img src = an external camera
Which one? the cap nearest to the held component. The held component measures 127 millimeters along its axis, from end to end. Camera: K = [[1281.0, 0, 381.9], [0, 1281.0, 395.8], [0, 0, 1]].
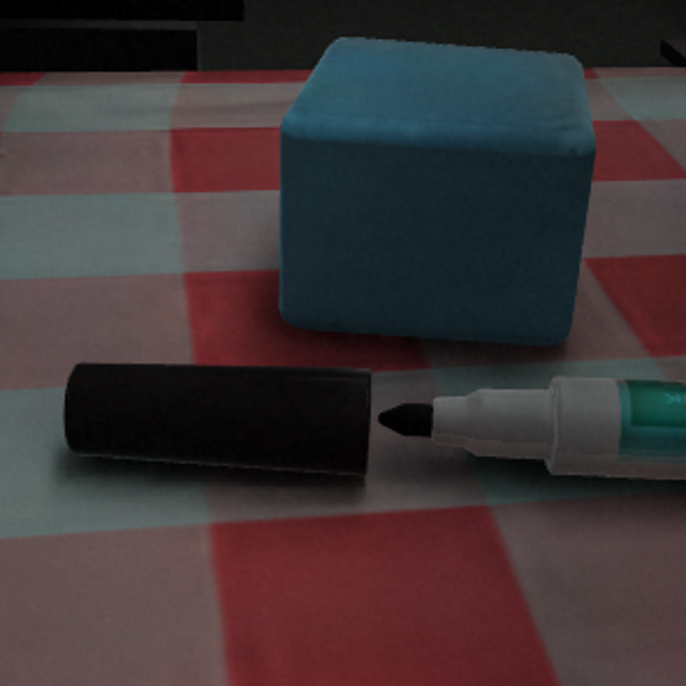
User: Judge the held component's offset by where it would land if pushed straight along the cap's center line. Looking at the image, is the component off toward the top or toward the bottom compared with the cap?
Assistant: It's off toward the top of the image.
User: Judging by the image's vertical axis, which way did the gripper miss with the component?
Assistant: Up
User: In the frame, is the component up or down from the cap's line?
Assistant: It's up from the line in the frame.
